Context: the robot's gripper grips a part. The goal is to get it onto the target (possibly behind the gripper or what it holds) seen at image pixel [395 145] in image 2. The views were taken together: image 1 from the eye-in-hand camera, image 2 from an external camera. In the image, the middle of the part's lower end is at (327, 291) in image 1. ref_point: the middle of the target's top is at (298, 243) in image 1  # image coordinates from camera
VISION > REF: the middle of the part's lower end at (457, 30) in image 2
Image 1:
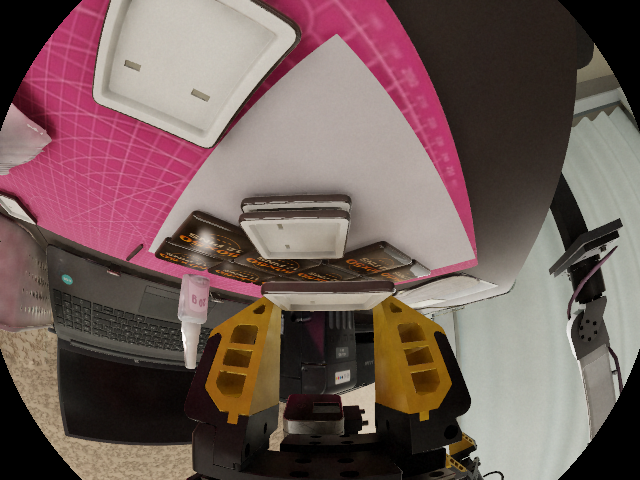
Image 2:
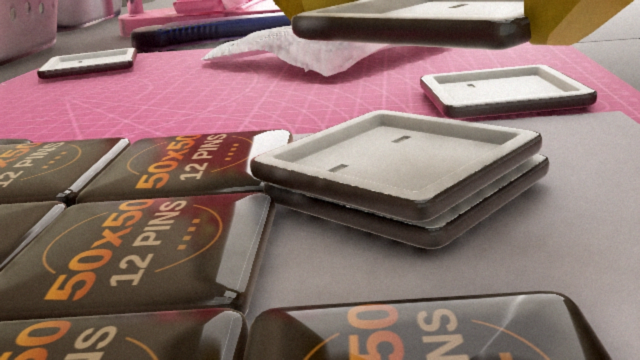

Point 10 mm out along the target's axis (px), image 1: (297, 261)
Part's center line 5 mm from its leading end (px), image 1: (327, 301)
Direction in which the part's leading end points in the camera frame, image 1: [0.00, -0.91, 0.41]
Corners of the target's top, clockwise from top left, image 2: (240, 159), (377, 106), (550, 130), (423, 205)
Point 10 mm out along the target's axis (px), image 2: (393, 103)
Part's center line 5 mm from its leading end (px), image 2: (457, 5)
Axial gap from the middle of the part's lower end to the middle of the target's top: 26 mm
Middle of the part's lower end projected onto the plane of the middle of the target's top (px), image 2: (459, 149)
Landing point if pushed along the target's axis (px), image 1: (326, 239)
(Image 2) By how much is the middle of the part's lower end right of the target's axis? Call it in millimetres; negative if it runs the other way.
+14
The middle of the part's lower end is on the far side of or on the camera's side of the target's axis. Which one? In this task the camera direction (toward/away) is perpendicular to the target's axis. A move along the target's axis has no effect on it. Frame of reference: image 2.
Camera's side
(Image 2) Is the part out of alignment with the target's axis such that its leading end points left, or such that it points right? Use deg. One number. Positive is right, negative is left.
0
